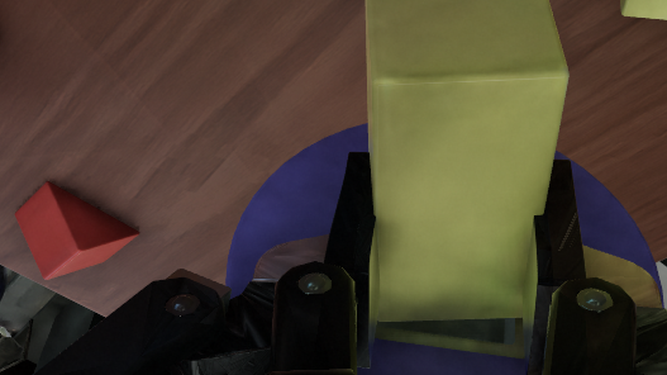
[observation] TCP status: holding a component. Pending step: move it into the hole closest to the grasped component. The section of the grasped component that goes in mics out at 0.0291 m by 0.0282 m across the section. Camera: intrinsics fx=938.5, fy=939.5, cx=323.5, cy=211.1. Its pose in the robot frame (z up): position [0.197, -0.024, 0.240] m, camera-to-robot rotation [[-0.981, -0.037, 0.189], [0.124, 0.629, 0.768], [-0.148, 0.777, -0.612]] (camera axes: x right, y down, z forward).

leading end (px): [443, 261]
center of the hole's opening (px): [443, 271]
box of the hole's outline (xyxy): [363, 205, 517, 345]
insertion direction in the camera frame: [-0.02, 0.62, 0.79]
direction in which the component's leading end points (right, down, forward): [0.05, 0.66, 0.75]
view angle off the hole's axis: 35 degrees
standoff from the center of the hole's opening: 3 mm
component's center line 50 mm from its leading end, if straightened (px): [480, 79]
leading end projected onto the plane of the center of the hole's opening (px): [441, 271]

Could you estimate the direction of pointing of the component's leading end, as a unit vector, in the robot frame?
[0.07, 1.00, 0.05]

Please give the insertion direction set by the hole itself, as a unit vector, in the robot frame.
[0.14, 0.99, 0.00]

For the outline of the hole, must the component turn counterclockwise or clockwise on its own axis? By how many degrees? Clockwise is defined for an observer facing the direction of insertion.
clockwise, 9 degrees

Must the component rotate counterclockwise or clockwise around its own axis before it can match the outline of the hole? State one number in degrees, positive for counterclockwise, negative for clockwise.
-9

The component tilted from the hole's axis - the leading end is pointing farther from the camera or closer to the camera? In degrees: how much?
closer, 2 degrees

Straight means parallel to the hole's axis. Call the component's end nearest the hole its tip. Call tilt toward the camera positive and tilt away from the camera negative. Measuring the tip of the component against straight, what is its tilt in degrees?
+2°

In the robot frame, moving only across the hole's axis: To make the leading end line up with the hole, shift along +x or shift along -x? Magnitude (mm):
0 mm

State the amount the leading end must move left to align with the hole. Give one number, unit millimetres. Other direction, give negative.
0

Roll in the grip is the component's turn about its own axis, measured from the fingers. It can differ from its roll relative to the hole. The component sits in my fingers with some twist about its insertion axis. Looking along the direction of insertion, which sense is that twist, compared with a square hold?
Counterclockwise

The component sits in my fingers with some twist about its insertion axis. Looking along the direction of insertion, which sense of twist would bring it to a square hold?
Clockwise

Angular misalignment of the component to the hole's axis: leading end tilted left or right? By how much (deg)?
right, 5 degrees

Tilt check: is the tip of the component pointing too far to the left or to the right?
right

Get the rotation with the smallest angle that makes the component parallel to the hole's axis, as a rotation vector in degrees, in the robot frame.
[-3, 0, -4]

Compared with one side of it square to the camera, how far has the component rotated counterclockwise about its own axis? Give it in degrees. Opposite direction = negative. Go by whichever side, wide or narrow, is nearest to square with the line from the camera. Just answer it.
8
